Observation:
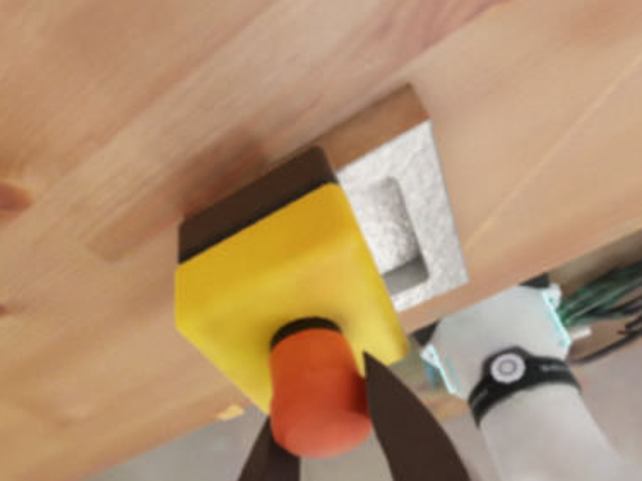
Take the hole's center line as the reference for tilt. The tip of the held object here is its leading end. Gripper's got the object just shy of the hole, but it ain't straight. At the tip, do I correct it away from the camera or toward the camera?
Toward

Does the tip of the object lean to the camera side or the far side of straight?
It leans to the far side, by 4°.

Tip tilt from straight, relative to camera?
4° away from the camera.

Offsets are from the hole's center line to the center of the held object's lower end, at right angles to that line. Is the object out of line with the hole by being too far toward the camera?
Yes

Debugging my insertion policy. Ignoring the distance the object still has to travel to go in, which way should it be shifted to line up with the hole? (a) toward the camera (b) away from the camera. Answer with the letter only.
b

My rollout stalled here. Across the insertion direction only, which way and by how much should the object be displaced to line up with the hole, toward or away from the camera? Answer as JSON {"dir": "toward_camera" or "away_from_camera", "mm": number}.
{"dir": "away_from_camera", "mm": 31.0}

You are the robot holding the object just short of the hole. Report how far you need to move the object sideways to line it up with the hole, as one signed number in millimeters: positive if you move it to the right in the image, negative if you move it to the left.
+28.4 mm

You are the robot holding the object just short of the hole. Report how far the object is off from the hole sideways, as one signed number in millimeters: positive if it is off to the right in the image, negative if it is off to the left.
-28.4 mm

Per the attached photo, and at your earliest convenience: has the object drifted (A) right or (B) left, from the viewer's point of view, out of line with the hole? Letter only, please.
B
